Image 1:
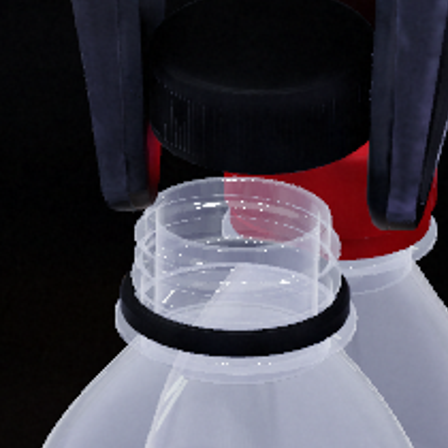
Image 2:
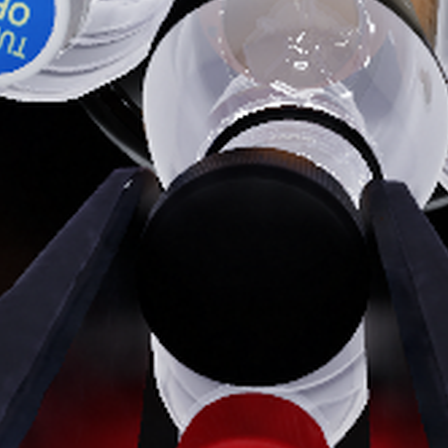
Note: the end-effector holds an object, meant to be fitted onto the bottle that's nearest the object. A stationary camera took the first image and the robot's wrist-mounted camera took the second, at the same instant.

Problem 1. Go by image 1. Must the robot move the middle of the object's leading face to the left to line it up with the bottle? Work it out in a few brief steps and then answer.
Leading end at [264, 115], bottle at [237, 212]
Gap along the axis ≈ 15.2 mm
Pushed straight on, it lands at [262, 222]
Its miss has a component of 25.1 px to the right
Scale that way ≈ 7.59 px/mm
Offset = 25.1 / 7.59 = 3.3 mm
Final answer: Yes
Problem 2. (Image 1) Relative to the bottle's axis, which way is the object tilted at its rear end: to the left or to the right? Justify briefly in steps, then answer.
Leading end at [264, 115]
10 mm back along its center line: [263, 48]
If it were straight, that would be at [266, 44]
The difference has a component of 3.0 px to the left
At about 7.77 px/mm, that's 3.0 / 7.77 = 0.4 mm
Its rear end leans asin(0.4 / 10) = 2° that way, so its leading end points to the right
Final answer: Left
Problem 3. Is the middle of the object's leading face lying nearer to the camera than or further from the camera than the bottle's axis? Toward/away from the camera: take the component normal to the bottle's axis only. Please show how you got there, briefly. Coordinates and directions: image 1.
Image 1: leading end at [264, 115], bottle at [237, 212]
Image 2: leading end at [255, 255], bottle at [286, 228]
Let g be the gap along the axis, d the offset away from image 1's camera, and s the offset to the right in image 1
s ≈ 3.3 mm
In image 1 it looks 12.6 mm out along the axis: 0.91 g + 0.41 d = 12.6
In image 2 it looks 3.9 mm out along the axis: 0.41 g + 0.9 d + 0.16 s = 3.9
Solving: g = 15.3 mm, d = -3.2 mm
Final answer: Nearer
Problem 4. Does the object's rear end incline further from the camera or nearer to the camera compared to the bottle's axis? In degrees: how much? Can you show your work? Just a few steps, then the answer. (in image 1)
If it were straight, the object would be seen about 67° from end-on
It's seen about 60° from end-on
Its rear end leans 67 - 60 = 7° nearer to the camera, so its leading end points further from the camera
Final answer: 7° nearer
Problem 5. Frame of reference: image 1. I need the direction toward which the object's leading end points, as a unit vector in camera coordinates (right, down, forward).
[0.03, 0.87, 0.49]
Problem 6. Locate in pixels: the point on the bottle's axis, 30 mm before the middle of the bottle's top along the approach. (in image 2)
[277, 328]
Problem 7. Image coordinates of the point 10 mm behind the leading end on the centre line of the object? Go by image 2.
[252, 279]
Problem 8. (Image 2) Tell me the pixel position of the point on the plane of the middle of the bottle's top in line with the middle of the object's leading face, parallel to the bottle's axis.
[262, 211]
